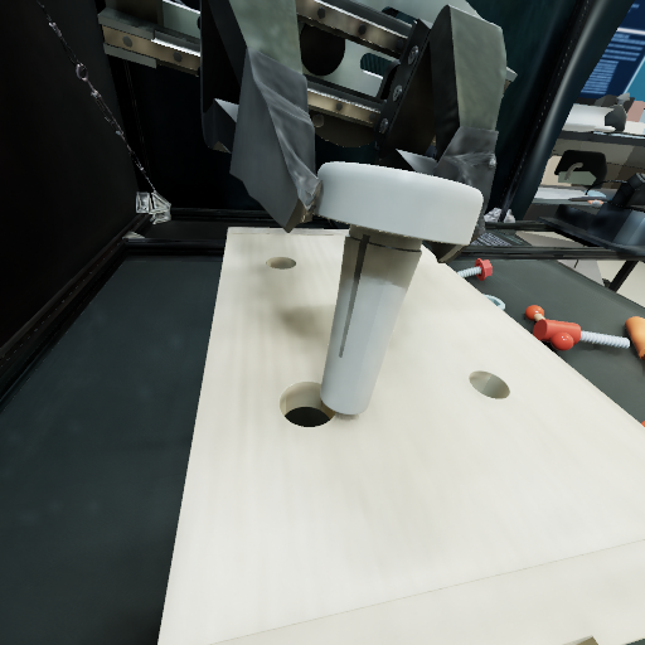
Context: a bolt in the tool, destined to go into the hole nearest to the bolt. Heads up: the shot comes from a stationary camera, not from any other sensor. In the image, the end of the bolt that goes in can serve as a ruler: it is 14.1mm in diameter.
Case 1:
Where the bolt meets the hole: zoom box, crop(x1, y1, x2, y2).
crop(230, 180, 560, 510)
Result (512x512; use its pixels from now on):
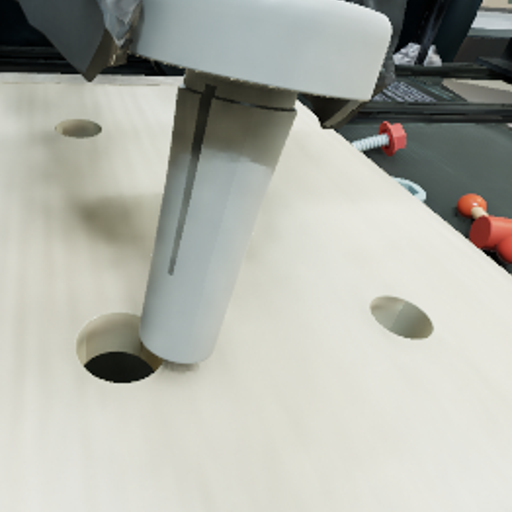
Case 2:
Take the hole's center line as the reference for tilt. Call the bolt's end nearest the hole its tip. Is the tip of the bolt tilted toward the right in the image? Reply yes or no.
no
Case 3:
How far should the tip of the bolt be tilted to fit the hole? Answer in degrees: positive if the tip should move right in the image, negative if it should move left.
+4°
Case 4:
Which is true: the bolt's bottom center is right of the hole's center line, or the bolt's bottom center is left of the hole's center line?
Right
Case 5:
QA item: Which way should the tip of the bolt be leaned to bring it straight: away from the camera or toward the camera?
The tip should be leaned 12° away from the camera.
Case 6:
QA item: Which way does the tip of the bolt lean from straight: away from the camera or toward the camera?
The tip leans 12° toward the camera.
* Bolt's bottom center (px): (176, 338)
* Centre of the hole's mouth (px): (121, 344)
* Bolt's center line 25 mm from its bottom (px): (208, 209)
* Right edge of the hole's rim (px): (166, 351)
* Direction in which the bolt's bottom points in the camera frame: [-0.18, 0.91, 0.38]
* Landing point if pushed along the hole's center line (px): (174, 351)
